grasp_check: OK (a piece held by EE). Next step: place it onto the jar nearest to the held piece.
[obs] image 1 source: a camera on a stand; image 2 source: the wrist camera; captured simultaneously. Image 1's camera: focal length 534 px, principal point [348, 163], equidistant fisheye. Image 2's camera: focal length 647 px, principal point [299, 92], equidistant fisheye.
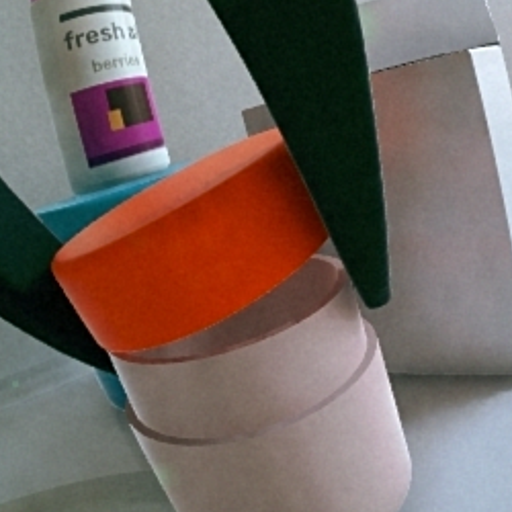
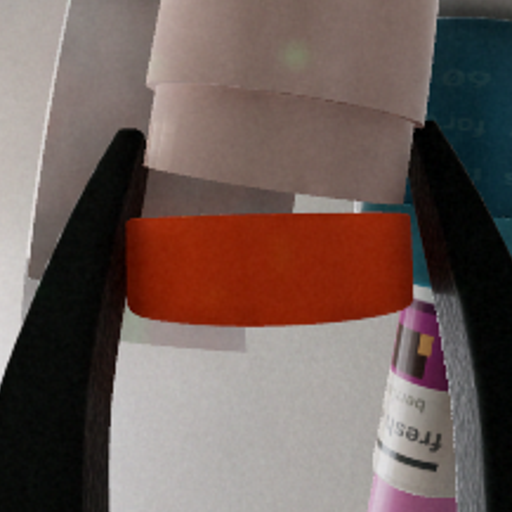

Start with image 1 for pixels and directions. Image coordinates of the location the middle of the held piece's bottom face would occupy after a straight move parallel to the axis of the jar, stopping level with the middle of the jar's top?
[225, 298]

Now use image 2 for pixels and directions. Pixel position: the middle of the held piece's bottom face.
[268, 220]

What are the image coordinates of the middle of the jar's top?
[273, 185]

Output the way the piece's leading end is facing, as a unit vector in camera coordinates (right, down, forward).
[-0.03, -0.97, 0.23]

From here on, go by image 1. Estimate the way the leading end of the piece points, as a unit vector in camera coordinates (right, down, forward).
[0.42, 0.88, 0.22]

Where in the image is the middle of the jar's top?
[224, 300]

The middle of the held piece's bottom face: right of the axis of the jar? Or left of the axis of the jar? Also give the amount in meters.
Right, 0.0004 m

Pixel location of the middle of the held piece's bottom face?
[215, 266]

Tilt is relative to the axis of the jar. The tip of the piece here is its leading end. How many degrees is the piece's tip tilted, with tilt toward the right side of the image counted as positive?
12°

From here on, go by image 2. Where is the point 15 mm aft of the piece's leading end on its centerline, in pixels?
[270, 297]

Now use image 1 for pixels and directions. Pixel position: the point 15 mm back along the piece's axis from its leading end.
[177, 200]

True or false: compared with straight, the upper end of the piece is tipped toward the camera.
True

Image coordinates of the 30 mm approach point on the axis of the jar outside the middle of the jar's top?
[178, 154]

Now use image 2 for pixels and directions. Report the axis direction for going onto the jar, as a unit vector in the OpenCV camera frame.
[0.15, -0.98, 0.11]

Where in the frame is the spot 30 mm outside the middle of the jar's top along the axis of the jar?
[251, 334]

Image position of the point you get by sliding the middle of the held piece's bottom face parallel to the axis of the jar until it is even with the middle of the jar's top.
[273, 185]
